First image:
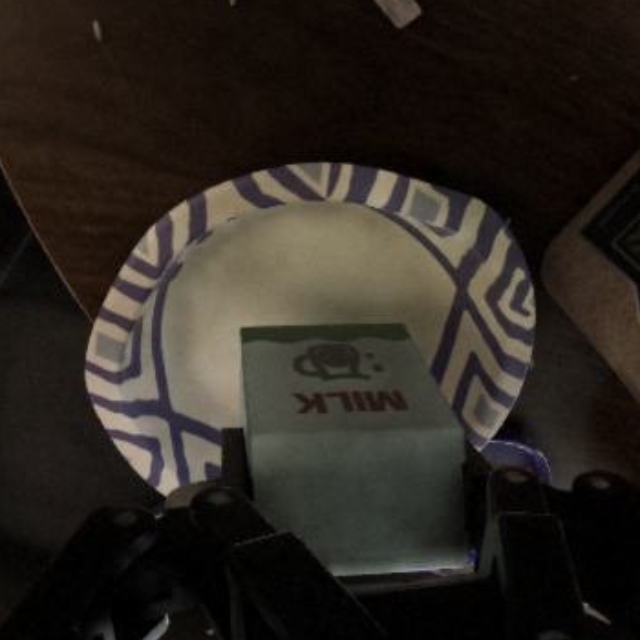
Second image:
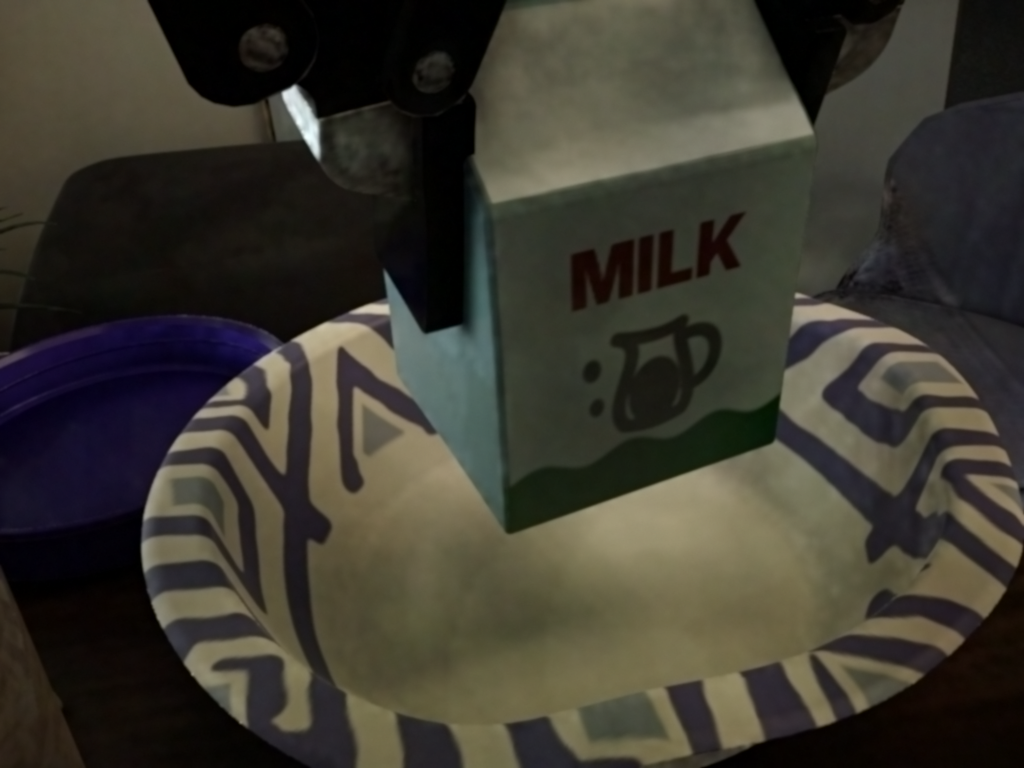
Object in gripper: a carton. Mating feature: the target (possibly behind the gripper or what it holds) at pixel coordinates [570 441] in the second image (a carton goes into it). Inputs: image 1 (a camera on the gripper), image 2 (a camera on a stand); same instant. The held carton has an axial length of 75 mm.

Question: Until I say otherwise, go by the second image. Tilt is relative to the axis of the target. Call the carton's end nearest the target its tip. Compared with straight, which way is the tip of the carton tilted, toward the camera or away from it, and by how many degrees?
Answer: Away from the camera, 3°
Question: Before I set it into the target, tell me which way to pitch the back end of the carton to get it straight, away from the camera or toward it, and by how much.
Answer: Away from the camera by 3°
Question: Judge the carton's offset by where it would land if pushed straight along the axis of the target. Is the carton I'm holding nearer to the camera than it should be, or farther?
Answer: It's farther than it should be.
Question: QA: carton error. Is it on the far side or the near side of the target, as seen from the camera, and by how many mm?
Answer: Far side, 2.1 mm
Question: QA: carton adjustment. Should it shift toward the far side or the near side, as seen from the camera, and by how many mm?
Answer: Near side, 2.1 mm
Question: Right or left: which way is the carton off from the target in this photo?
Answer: It's off to the right.
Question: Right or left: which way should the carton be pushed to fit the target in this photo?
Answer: It should be pushed to the left.
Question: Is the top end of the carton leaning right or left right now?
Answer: Right
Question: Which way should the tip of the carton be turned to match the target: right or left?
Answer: Right
